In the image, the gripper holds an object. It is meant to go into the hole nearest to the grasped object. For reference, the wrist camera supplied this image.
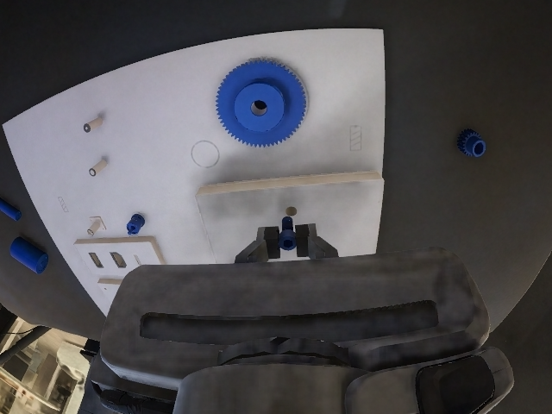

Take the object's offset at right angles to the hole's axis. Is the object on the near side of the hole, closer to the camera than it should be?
No

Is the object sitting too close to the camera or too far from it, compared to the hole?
Too far

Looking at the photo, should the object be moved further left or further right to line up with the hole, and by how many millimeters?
Further right, 3.2 mm

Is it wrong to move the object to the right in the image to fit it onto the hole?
No
